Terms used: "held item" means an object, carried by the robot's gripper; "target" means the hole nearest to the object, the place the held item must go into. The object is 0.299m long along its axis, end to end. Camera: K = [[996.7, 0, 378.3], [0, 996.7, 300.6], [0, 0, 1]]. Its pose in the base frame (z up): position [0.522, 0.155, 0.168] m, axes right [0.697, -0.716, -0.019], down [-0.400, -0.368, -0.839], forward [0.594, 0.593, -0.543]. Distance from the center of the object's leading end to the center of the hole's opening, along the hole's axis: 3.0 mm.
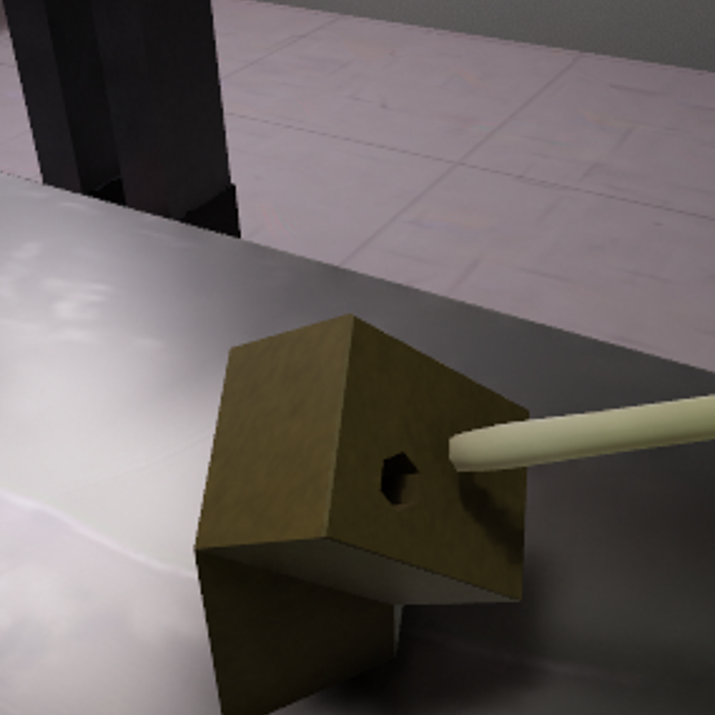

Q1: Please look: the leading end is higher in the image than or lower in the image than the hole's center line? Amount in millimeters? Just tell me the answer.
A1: Higher, 2.9 mm
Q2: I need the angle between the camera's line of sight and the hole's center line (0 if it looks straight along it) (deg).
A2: 49 degrees
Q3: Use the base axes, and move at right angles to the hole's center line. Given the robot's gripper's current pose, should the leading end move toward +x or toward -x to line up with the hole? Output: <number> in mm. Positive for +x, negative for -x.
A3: -8.9
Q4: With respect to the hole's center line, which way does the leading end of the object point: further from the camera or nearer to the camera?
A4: Nearer
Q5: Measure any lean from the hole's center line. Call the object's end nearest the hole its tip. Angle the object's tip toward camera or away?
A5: away
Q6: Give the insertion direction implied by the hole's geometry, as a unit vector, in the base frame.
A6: [-0.22, 0.83, -0.51]
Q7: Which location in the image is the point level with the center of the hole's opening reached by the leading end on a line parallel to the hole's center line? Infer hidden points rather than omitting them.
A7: [435, 456]
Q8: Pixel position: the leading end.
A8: [450, 453]
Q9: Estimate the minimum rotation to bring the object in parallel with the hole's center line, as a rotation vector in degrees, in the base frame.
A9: [-4, -5, -7]
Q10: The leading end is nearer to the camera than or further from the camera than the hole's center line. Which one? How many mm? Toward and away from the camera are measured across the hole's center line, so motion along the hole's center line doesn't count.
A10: Further, 8.7 mm
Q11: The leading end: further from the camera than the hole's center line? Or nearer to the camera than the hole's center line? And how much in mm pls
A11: Further, 8.7 mm
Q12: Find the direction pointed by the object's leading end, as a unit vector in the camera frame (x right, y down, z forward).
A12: [-0.84, 0.20, 0.51]
